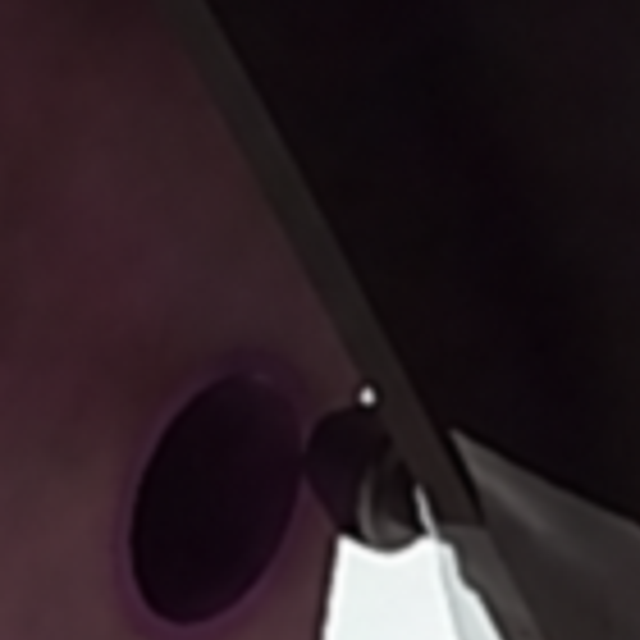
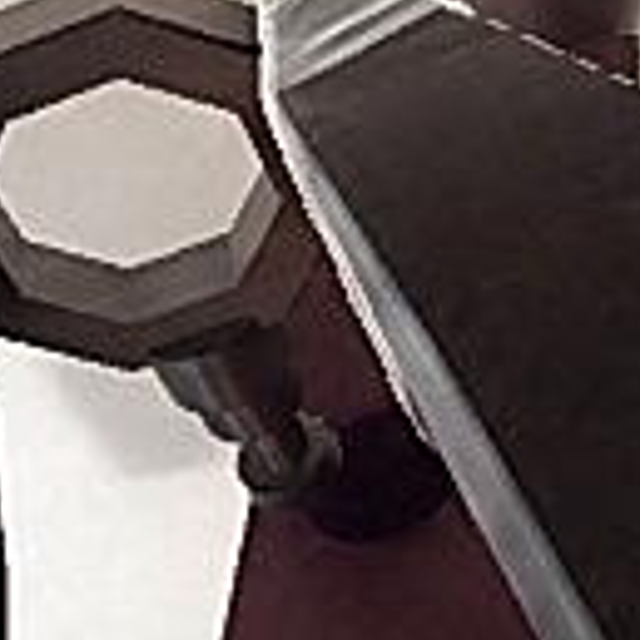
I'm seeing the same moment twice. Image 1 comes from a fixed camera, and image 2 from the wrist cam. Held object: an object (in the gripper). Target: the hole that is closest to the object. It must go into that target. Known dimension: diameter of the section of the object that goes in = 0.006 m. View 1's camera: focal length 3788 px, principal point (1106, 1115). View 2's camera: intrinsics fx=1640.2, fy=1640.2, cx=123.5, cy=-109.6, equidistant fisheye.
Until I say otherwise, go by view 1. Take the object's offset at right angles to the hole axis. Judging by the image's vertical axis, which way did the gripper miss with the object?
Up

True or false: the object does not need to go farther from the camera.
True

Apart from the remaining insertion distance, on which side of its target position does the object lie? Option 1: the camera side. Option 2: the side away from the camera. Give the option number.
2

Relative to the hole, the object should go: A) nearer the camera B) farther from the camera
A
